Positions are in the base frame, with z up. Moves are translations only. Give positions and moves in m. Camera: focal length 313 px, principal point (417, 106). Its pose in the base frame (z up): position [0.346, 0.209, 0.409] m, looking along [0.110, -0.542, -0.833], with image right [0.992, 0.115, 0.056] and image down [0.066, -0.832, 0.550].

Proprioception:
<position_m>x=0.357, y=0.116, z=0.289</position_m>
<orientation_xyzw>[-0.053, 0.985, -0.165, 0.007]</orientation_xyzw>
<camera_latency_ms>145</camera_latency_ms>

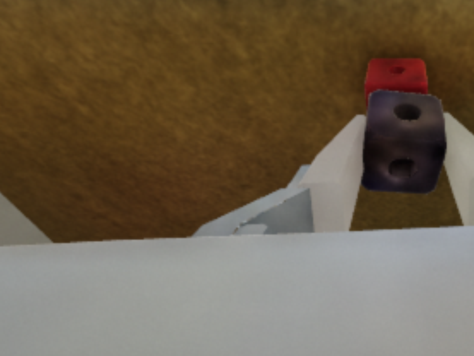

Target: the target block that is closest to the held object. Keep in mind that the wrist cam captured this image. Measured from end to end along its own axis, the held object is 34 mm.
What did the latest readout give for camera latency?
145 ms

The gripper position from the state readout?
x=0.357, y=0.116, z=0.289

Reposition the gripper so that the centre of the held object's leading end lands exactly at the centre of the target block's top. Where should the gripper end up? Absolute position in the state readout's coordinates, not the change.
x=0.355, y=0.112, z=0.277

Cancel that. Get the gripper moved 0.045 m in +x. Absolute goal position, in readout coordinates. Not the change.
x=0.402, y=0.116, z=0.289
